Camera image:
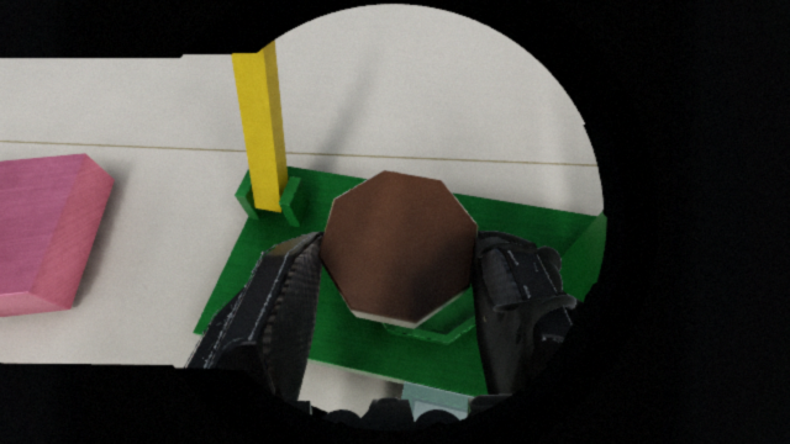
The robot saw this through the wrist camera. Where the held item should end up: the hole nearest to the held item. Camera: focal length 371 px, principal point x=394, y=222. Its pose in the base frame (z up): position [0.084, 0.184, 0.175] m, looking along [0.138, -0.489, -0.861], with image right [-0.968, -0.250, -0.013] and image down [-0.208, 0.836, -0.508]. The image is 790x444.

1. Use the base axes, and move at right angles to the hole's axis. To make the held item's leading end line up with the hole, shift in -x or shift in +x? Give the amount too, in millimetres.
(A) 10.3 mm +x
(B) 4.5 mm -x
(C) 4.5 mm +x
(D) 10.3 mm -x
D
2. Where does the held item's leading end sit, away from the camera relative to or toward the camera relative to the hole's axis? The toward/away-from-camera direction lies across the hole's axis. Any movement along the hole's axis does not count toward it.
Toward
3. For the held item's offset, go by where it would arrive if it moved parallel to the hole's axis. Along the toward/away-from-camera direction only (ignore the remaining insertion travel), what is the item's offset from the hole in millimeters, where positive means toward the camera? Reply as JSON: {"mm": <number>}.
{"mm": 7.4}
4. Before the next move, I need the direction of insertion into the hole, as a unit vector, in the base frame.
[0.00, 0.00, -1.00]
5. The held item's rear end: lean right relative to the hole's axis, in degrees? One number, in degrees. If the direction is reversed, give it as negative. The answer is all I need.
1.5
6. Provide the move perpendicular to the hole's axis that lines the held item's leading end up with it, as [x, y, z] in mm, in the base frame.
[-10.3, -9.0, 0.0]
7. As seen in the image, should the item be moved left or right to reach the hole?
Right
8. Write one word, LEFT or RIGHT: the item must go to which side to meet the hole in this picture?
RIGHT
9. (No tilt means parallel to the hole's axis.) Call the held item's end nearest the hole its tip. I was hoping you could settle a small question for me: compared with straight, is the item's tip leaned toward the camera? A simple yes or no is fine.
No
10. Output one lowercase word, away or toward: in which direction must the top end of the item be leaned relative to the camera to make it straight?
away
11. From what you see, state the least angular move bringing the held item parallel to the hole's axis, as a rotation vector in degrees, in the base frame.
[10, 3, 0]
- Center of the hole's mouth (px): x=429, y=269
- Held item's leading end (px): x=398, y=256
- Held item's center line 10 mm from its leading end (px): x=398, y=247
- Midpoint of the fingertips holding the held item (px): x=398, y=237
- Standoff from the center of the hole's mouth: 25.4 mm
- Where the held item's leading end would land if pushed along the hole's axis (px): x=399, y=284
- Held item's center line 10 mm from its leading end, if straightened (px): x=398, y=242
